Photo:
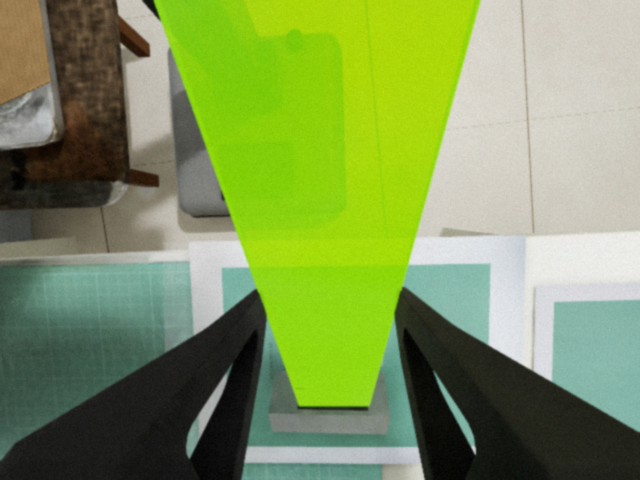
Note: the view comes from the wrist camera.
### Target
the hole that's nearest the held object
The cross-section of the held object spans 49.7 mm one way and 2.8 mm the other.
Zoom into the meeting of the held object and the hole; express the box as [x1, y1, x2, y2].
[150, 140, 470, 460]
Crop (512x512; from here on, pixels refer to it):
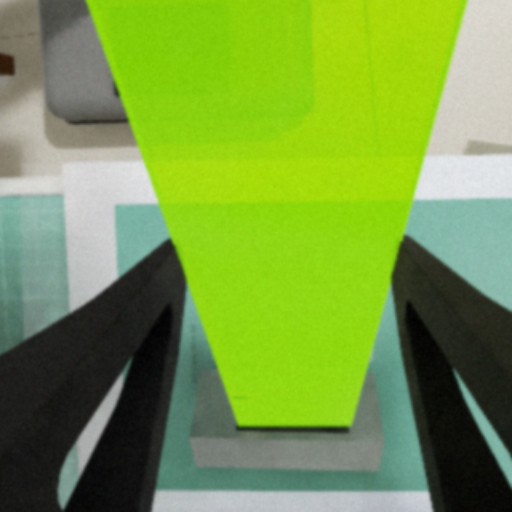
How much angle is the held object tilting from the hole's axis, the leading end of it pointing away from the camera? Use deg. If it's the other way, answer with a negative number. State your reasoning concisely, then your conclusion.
If it were straight, the held object would be seen about 27° from end-on
It's seen about 14° from end-on
Its rear end leans 27 - 14 = 13° closer to the camera, so its leading end points farther from the camera
Final answer: 13
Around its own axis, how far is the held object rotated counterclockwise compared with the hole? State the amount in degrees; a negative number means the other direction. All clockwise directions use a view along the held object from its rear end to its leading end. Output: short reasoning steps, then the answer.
Across its leading end, its midline runs from [239, 422] to [350, 422]
Matched to the hole, that would run from [239, 421] to [350, 423]
So it's rolled about 1° counterclockwise
Final answer: 1
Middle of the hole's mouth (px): [292, 428]
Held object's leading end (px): [294, 422]
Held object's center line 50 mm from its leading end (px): [293, 386]
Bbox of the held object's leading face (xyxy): [239, 419, 350, 426]
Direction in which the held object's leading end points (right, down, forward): [0.05, 0.66, 0.75]
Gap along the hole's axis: 3.4 mm
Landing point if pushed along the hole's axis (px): [294, 426]
